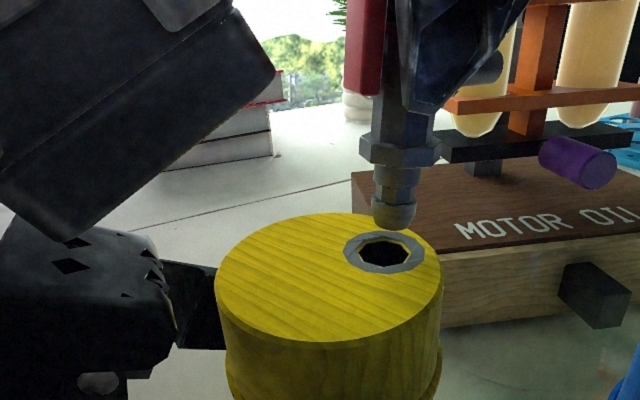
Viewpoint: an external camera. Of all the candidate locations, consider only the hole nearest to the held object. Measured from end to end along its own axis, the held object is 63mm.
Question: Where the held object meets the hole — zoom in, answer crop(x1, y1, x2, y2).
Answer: crop(280, 60, 510, 290)
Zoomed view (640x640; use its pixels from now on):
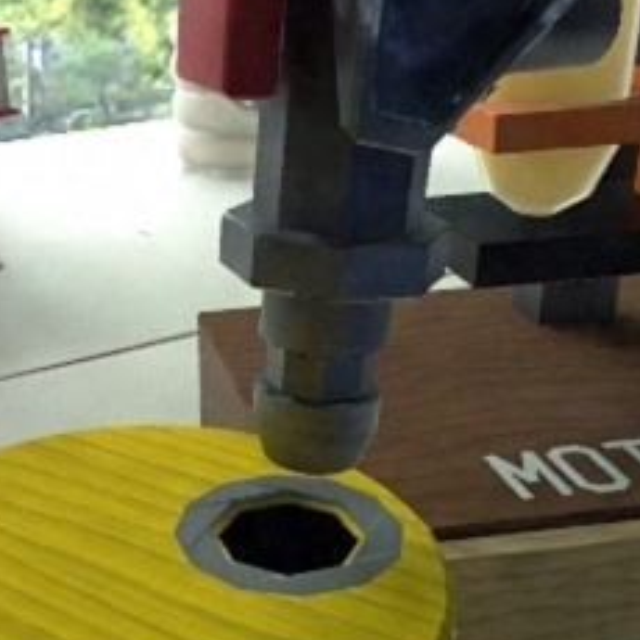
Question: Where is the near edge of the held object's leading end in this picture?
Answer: [310, 478]
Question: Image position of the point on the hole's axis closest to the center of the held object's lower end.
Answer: [289, 469]
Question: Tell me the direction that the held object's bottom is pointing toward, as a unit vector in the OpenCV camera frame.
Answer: [-0.02, 0.92, 0.39]
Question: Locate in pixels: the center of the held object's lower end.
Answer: [310, 454]
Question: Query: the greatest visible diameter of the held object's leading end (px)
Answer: 106
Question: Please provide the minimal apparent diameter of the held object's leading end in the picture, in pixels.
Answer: 46
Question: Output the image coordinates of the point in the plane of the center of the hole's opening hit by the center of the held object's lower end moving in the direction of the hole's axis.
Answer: [308, 514]
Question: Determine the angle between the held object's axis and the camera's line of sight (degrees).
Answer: 64
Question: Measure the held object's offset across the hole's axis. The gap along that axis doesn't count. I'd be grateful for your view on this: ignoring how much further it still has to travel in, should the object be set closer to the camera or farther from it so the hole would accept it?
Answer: closer
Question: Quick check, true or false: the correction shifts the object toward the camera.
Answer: True
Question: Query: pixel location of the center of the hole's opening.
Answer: [288, 529]
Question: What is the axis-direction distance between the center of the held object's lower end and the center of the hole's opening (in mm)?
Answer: 7
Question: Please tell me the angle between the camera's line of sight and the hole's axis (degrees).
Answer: 58
